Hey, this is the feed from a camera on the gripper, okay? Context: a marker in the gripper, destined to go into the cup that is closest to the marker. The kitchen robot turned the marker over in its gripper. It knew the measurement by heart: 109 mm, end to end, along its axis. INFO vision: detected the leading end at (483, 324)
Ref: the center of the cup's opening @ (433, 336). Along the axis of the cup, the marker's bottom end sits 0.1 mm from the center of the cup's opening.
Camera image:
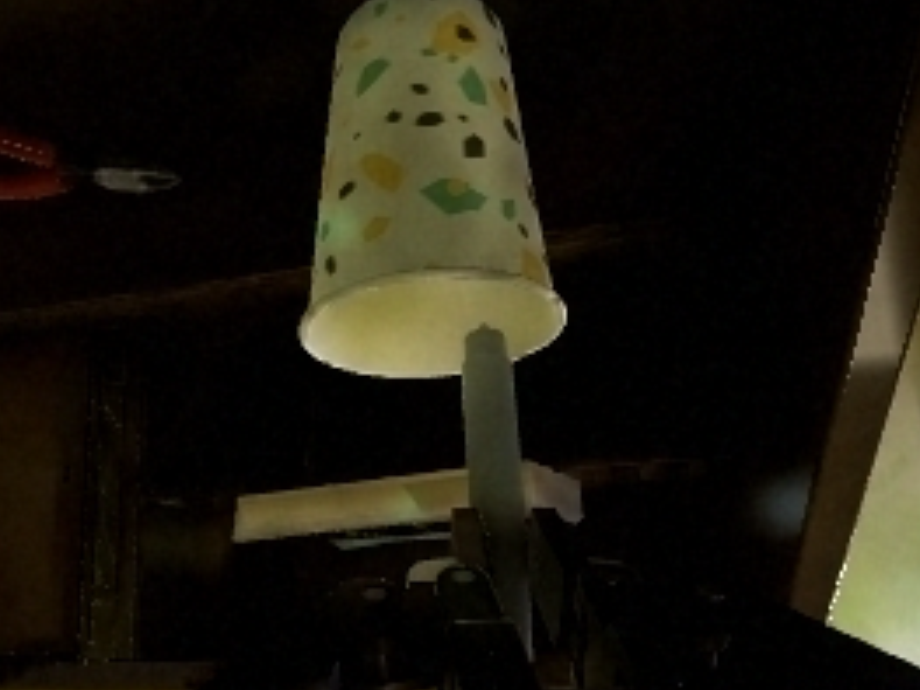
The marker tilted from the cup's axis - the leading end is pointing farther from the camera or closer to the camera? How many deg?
15° farther
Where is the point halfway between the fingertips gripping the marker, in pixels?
(502, 541)
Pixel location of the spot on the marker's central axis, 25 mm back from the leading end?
(488, 391)
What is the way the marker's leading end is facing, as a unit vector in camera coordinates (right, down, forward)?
[-0.02, -0.91, 0.41]
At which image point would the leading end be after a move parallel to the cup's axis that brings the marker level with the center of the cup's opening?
(483, 324)
